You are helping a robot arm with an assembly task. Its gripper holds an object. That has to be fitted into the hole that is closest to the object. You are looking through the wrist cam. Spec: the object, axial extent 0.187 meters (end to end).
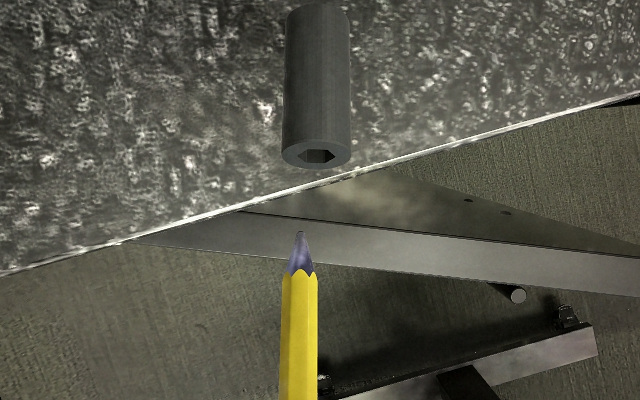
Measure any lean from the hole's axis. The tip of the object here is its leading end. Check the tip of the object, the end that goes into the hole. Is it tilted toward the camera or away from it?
Away from it

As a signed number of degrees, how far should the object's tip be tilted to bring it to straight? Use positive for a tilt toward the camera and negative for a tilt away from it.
+7°

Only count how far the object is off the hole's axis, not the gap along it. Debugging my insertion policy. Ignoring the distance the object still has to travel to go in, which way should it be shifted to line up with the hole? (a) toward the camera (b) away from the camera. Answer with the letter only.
a

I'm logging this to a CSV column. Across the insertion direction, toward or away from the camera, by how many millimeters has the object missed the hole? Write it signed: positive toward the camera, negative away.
-3.3

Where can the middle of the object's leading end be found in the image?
[300, 231]

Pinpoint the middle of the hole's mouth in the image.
[316, 156]

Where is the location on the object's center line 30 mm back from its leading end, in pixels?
[298, 369]

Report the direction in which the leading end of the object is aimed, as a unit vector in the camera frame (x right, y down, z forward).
[0.00, -0.90, 0.44]

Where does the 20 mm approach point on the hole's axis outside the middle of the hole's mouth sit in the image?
[315, 239]

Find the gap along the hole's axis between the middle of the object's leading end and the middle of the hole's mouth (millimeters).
17.4 mm

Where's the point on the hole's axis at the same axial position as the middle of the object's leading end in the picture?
[315, 228]

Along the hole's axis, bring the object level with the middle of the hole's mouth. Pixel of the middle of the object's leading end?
[302, 161]

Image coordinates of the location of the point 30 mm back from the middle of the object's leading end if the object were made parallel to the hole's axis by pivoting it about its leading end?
[298, 370]
